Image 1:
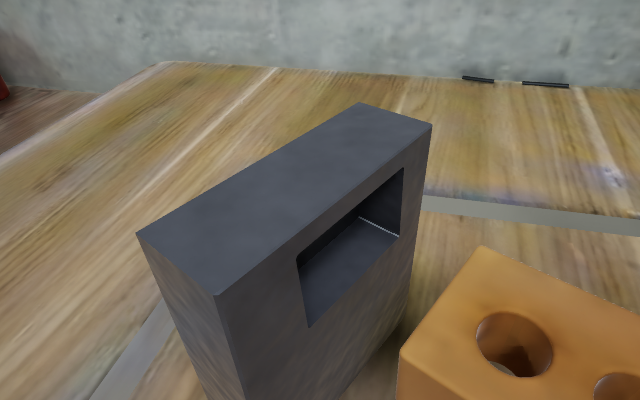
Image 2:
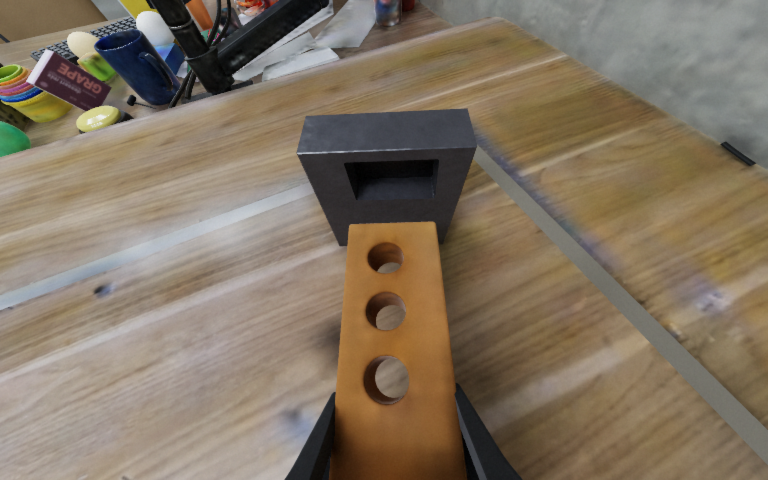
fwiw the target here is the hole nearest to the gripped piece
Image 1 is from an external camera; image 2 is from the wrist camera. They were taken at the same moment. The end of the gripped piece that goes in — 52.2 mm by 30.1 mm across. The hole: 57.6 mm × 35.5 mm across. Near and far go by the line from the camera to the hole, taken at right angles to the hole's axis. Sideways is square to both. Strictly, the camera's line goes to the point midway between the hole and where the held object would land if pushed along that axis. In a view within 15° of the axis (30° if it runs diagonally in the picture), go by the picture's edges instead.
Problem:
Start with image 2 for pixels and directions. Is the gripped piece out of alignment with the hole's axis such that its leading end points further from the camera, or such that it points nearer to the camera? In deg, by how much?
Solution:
nearer, 1°
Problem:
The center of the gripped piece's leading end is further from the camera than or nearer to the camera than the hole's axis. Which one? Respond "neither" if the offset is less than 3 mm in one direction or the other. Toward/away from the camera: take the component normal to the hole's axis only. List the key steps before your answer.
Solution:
Image 2: leading end at (394, 234), hole at (393, 182)
Image 1: leading end at (437, 318), hole at (358, 244)
Let g be the gap along the axis, d the offset away from image 2's camera, and s the offset to the right in image 2
s ≈ 0.1 mm
In image 2 it looks 32.2 mm out along the axis: 0.74 g + 0.67 d = 32.2
In image 1 it looks 8.7 mm across the axis (down is positive): 0.65 d - 0.76 s = 8.7
Solving: g = 31.3 mm, d = 13.5 mm
Answer: further
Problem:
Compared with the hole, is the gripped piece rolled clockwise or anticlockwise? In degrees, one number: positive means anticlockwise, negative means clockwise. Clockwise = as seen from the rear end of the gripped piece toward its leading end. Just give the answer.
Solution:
1
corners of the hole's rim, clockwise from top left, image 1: (295, 256), (407, 163), (399, 237), (304, 333)
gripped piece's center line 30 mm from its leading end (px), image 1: (536, 376)
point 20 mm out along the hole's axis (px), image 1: (410, 272)
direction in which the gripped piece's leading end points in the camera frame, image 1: [-0.76, -0.38, 0.53]
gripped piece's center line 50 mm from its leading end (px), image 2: (395, 316)
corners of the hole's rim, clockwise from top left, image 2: (343, 162), (442, 159), (434, 198), (353, 200)
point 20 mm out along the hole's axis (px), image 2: (393, 207)
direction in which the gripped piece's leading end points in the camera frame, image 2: [0.01, -0.88, 0.47]
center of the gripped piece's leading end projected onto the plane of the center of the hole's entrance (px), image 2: (393, 195)
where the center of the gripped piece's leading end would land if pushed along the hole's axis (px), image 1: (357, 271)
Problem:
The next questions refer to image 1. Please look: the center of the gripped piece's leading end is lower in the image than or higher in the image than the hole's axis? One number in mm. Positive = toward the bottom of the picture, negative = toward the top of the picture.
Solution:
8.3
